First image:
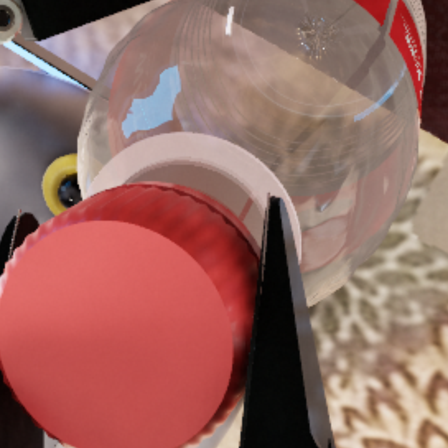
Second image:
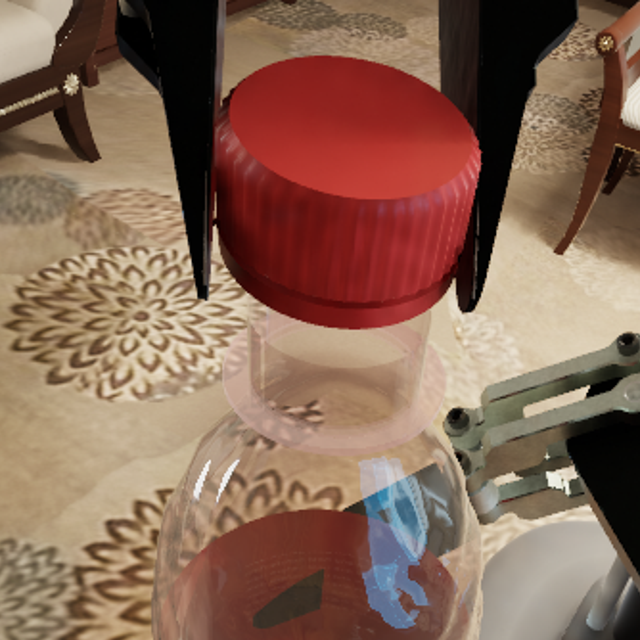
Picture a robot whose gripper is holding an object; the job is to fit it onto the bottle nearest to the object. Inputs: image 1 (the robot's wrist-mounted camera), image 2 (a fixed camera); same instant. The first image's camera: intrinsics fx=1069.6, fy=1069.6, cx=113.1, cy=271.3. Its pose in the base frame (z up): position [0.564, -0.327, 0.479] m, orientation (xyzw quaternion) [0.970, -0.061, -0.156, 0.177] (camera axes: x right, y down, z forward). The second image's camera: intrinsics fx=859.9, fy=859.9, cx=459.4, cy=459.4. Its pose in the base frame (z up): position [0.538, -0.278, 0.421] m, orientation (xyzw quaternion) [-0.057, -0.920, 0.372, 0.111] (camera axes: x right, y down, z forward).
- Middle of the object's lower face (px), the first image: [154, 302]
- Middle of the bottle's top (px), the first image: [185, 246]
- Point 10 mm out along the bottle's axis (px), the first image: [169, 271]
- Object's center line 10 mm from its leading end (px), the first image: [131, 324]
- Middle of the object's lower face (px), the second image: [340, 244]
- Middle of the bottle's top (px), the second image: [336, 369]
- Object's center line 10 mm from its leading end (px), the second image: [347, 178]
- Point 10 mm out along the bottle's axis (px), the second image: [341, 313]
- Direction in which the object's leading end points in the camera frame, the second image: [-0.19, 0.59, 0.79]
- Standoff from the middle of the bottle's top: 20.9 mm
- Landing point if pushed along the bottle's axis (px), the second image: [331, 369]
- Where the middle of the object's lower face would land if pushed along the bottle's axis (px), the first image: [190, 245]
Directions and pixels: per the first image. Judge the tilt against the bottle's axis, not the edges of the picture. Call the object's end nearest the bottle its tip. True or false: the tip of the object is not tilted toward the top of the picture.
True
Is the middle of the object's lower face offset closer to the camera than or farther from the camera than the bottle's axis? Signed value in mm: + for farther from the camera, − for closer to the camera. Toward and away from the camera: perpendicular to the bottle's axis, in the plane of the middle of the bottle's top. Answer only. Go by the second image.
-0.1
